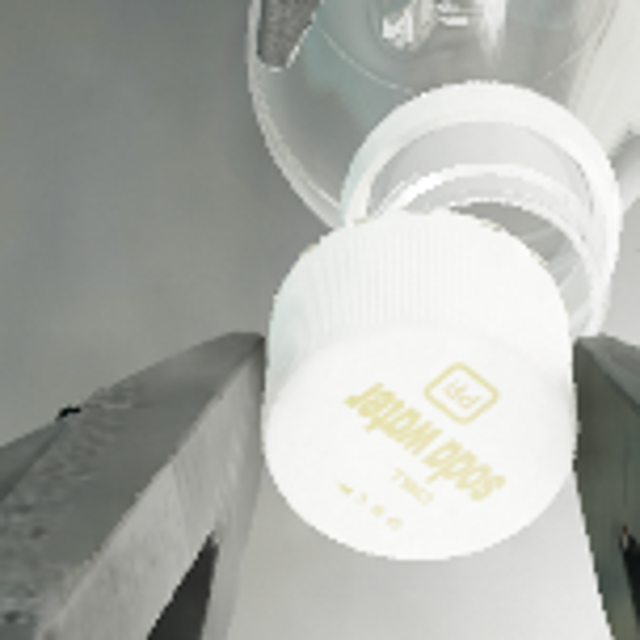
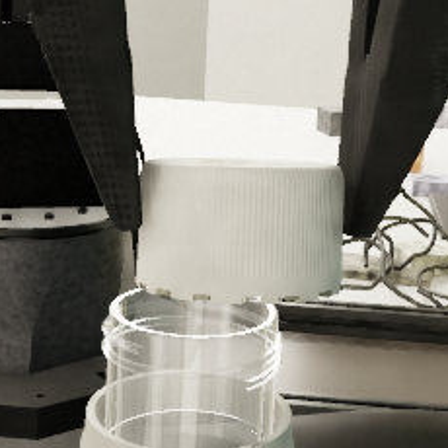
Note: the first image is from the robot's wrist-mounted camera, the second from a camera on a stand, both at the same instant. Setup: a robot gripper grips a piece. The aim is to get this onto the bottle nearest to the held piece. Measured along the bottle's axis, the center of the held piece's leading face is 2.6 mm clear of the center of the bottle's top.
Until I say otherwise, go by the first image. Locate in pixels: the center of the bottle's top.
[485, 300]
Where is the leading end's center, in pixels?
[419, 335]
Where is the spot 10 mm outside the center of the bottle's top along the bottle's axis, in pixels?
[488, 344]
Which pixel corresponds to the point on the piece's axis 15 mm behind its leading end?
[419, 426]
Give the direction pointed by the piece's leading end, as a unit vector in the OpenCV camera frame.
[-0.01, -0.60, 0.80]
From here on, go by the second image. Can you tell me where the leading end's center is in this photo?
[239, 286]
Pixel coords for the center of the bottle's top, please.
[194, 308]
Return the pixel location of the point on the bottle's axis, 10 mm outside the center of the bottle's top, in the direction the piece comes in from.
[197, 242]
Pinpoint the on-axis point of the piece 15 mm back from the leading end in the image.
[242, 184]
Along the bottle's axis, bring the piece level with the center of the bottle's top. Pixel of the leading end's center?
[238, 302]
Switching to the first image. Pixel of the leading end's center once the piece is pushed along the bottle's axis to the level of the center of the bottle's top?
[419, 324]
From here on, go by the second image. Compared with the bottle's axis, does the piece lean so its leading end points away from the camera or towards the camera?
Towards
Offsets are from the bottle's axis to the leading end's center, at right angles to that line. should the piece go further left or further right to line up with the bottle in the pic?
further left
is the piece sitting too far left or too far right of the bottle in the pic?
too far right
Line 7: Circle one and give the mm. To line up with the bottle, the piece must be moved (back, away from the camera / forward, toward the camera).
Forward, toward the camera, 3.5 mm
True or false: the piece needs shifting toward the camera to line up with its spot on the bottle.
True
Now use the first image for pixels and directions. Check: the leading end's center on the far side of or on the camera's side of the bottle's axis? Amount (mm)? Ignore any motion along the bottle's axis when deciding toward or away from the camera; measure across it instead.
Far side, 2.6 mm
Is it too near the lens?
No
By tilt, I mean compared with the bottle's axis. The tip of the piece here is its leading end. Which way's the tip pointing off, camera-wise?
Toward the camera.
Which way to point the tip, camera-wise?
Away from the camera.
